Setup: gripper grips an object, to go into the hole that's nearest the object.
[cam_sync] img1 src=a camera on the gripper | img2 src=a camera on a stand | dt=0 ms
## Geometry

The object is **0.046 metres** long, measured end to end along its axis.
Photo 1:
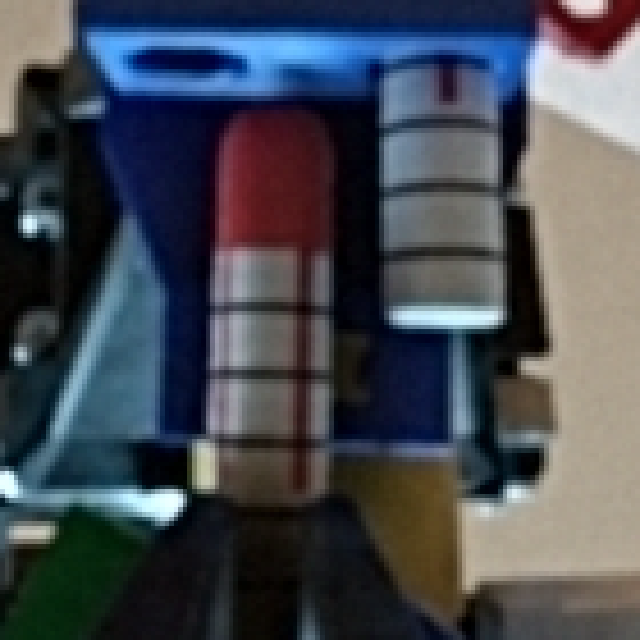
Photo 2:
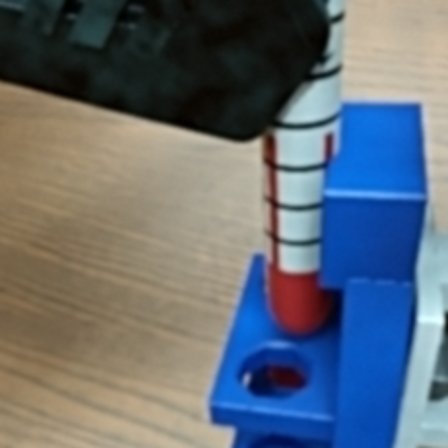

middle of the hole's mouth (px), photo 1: (189, 63)
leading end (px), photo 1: (277, 114)
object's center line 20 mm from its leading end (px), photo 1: (271, 358)
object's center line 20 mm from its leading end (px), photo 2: (299, 199)
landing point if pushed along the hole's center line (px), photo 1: (278, 72)
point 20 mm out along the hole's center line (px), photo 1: (180, 308)
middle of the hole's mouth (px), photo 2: (274, 369)
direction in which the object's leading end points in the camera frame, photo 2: [0.08, 0.77, 0.63]
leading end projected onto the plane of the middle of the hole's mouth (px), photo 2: (299, 336)

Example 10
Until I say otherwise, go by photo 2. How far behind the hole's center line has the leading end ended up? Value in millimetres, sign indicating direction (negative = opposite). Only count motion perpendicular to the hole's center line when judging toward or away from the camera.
+7

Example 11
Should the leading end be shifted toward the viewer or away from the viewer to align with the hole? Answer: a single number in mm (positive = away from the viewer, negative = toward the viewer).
-7
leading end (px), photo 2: (299, 318)
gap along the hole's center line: 4 mm

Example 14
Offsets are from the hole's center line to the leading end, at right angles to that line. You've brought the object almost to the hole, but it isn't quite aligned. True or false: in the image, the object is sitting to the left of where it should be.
False

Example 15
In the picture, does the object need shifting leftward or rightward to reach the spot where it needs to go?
It needs shifting leftward.
